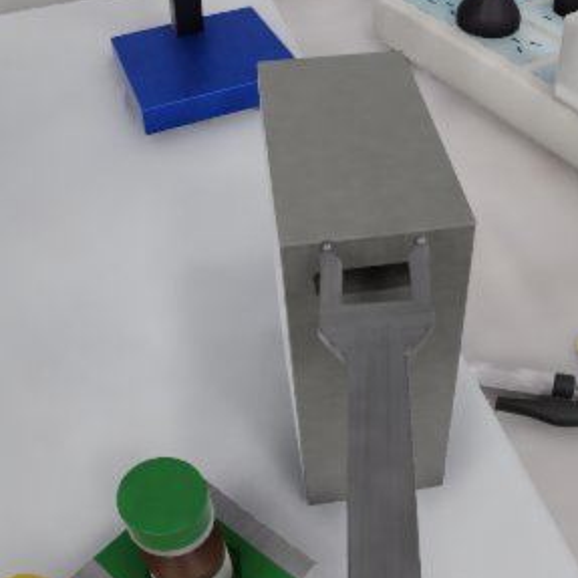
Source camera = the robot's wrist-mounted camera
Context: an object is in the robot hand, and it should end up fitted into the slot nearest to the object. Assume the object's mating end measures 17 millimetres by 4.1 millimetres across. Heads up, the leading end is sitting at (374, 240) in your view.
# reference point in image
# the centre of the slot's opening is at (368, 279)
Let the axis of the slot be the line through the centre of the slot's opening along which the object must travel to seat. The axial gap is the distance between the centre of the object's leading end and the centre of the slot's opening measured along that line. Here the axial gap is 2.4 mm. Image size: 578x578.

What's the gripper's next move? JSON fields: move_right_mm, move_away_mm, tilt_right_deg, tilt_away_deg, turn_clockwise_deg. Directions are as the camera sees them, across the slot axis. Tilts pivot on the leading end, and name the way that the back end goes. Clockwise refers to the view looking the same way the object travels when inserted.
{"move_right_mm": -2.4, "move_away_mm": 10.4, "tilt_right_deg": 9, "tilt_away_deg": 2, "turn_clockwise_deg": 5}
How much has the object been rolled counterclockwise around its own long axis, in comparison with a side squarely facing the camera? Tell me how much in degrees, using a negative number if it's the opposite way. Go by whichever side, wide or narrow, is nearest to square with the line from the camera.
3
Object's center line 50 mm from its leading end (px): (382, 534)
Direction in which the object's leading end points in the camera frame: [-0.04, -0.60, 0.80]
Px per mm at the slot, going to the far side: 4.2
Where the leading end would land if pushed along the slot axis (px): (371, 230)
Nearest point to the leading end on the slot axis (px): (371, 289)
